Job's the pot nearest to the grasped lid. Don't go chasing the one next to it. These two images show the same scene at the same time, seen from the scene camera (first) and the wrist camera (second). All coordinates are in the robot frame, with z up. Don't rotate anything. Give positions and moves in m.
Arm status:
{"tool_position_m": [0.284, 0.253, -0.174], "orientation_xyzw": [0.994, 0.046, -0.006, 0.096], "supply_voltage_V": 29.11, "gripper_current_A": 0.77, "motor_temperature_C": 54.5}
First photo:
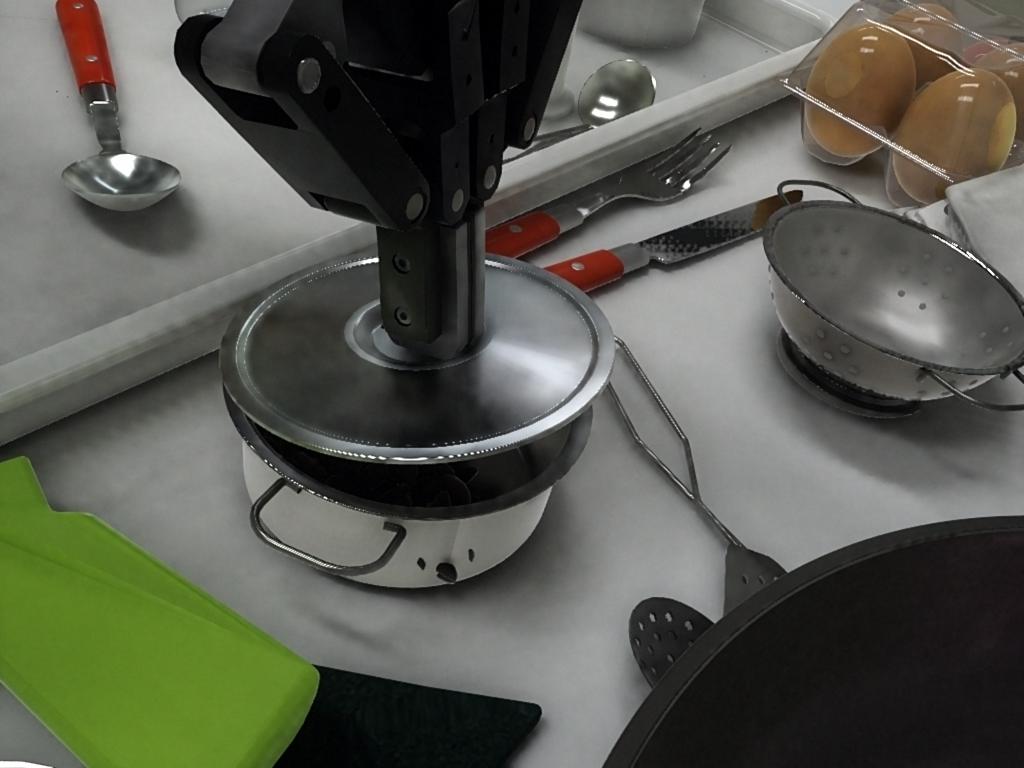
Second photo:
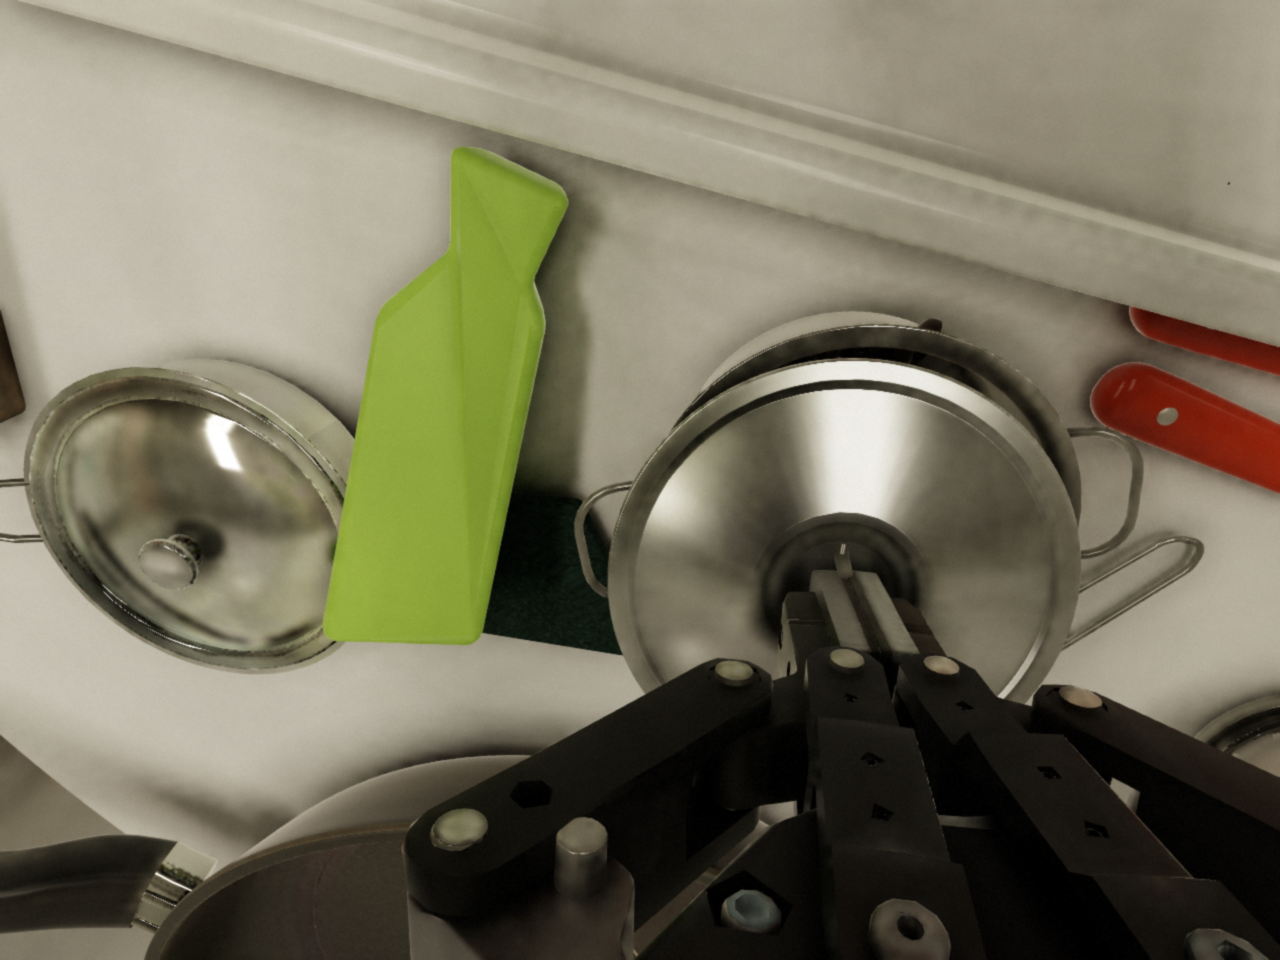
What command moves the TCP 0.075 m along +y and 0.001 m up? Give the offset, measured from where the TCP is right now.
[0.000, 0.075, 0.001]
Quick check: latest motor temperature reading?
54.5 C
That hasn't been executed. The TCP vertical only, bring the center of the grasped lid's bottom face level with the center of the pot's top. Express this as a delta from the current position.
[0.000, 0.000, -0.018]
